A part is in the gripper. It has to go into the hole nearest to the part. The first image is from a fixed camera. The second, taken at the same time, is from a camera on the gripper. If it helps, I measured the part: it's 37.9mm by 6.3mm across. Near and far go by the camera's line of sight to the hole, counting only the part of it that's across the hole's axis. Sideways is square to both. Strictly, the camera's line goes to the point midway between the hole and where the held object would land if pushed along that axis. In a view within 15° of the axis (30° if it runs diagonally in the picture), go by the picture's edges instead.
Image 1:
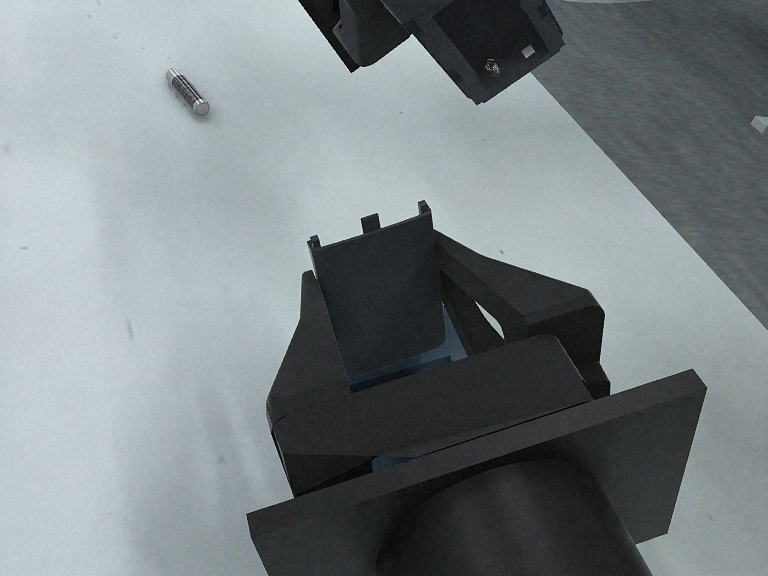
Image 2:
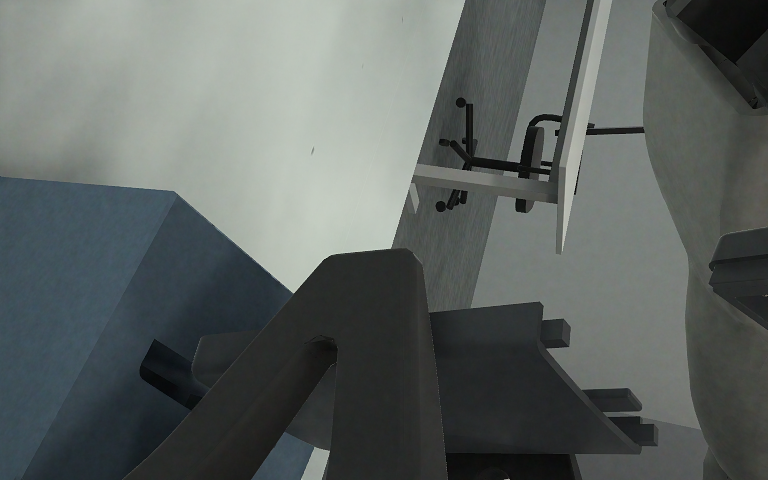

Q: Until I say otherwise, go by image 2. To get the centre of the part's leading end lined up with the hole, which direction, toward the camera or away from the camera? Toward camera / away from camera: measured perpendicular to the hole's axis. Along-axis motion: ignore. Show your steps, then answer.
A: Image 2: leading end at [261, 402], hole at [218, 402]
Image 1: leading end at [395, 358], hole at [402, 378]
Let g be the gap along the axis, d the offset away from image 2's camera, and s the offset downward in image 2
s ≈ -2.1 mm
In image 2 it looks 6.7 mm out along the axis: 0.71 g + 0.7 d + 0.01 s = 6.7
In image 1 it looks -3.0 mm across the axis (right is positive): 0.84 d + 0.55 s = -3.0
Solving: g = 11.6 mm, d = -2.2 mm
Answer: away
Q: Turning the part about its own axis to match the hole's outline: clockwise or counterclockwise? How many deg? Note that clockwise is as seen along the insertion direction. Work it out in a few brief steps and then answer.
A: Across its leading end, its midline runs from [256, 420] to [265, 384]
Matched to the hole, that would run from [256, 419] to [265, 384]
So it's rolled about 0°
Answer: 0°
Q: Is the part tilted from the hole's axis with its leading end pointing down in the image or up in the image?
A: down
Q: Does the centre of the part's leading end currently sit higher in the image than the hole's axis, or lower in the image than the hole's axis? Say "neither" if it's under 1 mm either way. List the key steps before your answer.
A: Leading end at [261, 402], hole at [218, 402]
Gap along the axis ≈ 11.5 mm
Pushed straight in, it lands at [213, 388]
Its miss has a component of 12.5 px up in the image
Scale that way ≈ 5.86 px/mm
Offset = 12.5 / 5.86 = 2.1 mm
Answer: higher
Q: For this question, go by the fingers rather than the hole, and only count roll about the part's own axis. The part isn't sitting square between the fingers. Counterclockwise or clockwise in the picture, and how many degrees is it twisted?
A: Counterclockwise, 2°
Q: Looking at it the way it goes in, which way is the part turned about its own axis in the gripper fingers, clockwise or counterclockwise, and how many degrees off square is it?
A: 2° counterclockwise
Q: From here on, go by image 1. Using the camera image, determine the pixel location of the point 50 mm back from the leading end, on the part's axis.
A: [373, 246]
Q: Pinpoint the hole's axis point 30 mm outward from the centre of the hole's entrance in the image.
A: [405, 330]
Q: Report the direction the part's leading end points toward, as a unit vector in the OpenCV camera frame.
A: [0.14, 0.73, 0.67]
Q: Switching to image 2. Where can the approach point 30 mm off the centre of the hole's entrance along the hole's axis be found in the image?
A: [351, 442]
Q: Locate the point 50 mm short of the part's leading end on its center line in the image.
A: [541, 392]
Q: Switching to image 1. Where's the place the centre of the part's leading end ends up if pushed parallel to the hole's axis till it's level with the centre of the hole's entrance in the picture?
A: [394, 376]
